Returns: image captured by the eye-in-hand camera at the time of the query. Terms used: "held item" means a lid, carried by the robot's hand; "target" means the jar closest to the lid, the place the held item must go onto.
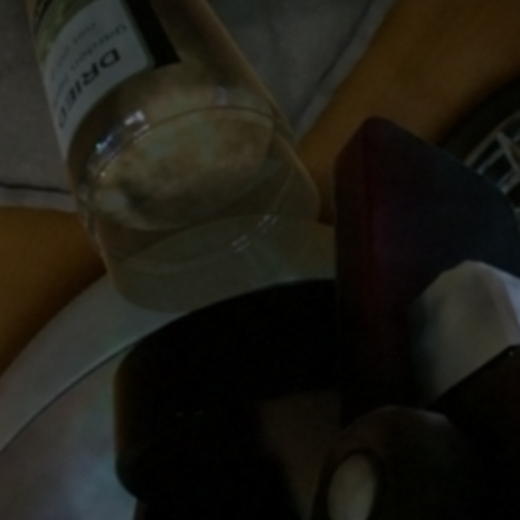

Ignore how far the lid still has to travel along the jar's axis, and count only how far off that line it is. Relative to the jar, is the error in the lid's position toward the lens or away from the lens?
Toward the lens
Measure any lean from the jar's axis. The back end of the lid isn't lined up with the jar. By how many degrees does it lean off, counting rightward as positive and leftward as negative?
-16°
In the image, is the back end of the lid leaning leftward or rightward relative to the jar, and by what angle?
Leftward, 16°
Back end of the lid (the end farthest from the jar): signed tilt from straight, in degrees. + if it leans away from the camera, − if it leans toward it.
-5°
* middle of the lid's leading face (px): (299, 384)
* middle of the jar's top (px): (218, 243)
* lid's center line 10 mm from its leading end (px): (313, 460)
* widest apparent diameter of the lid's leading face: 368 px
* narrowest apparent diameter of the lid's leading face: 164 px
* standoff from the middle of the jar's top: 31 mm
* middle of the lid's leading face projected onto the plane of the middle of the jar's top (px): (204, 204)
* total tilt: 17°
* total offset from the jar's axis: 10 mm
